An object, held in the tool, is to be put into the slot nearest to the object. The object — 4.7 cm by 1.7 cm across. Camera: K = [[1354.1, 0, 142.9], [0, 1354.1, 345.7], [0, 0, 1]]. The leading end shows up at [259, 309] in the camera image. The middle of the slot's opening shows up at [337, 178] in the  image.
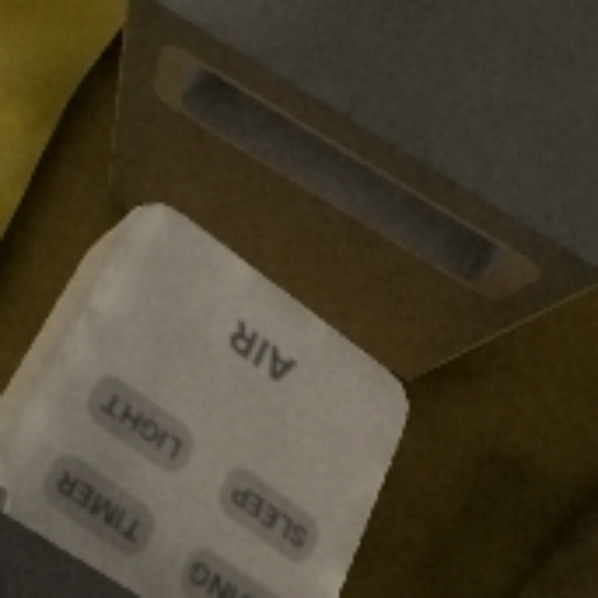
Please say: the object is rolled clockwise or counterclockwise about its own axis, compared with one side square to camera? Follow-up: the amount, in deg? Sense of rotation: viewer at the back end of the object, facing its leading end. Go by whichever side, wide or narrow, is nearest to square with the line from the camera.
19° clockwise
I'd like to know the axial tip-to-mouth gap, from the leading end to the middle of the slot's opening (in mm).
21.7
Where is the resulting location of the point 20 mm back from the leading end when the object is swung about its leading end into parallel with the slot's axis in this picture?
[183, 434]
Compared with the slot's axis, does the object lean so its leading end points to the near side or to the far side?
Far side
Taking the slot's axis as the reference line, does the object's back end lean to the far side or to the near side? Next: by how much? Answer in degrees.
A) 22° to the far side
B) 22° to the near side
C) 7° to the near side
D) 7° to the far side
B
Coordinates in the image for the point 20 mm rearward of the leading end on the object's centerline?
[203, 425]
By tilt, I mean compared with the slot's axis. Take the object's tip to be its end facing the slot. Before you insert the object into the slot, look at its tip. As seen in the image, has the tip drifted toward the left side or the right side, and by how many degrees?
The left side, 4 degrees
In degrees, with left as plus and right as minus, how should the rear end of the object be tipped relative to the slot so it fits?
+4°
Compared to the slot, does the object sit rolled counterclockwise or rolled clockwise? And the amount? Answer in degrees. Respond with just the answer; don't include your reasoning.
16° clockwise
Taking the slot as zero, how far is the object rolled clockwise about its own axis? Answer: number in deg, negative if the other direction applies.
+16
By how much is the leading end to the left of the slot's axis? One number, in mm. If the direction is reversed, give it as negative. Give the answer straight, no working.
-0.2
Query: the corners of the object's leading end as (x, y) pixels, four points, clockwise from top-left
[106, 237], [162, 189], [415, 382], [345, 414]
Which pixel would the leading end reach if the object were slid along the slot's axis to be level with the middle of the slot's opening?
[339, 178]
